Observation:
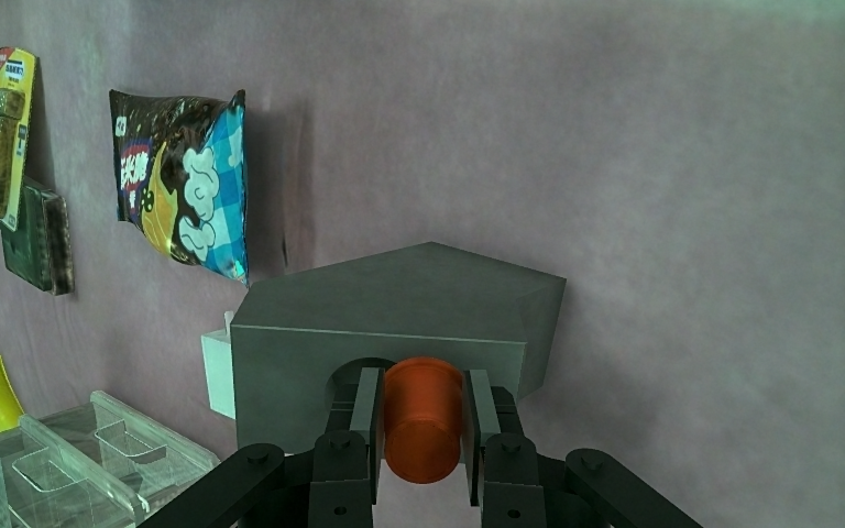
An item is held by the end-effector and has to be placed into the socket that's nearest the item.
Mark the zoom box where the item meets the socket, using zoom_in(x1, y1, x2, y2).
zoom_in(220, 178, 570, 528)
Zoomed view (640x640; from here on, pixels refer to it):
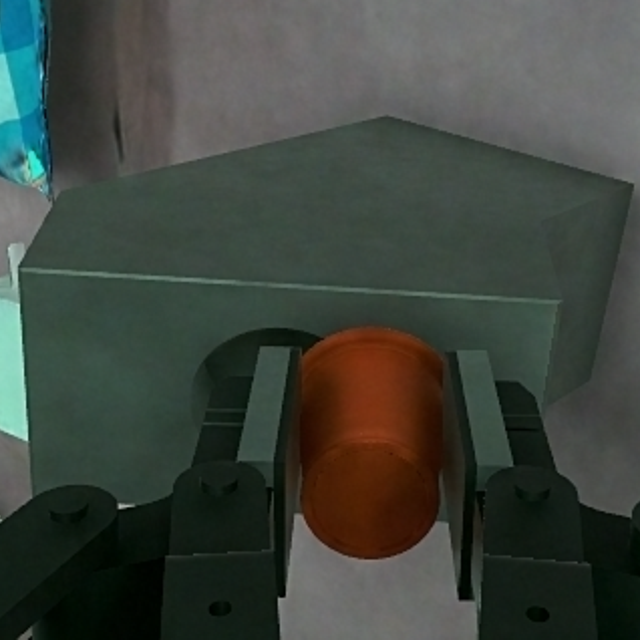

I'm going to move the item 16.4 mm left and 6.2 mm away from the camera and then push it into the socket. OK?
Not yet. Swing the item's rear end 6° away from the camera, pivoting on its leading end. Then make that move, and push it straight in.

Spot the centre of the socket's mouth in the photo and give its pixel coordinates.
(279, 404)

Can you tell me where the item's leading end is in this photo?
(371, 405)

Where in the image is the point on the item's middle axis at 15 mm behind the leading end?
(370, 452)

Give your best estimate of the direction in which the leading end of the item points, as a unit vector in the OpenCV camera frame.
[0.01, -0.31, 0.95]

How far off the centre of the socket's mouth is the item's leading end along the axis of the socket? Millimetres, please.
7.0 mm

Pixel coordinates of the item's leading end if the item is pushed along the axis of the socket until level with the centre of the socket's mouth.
(371, 381)
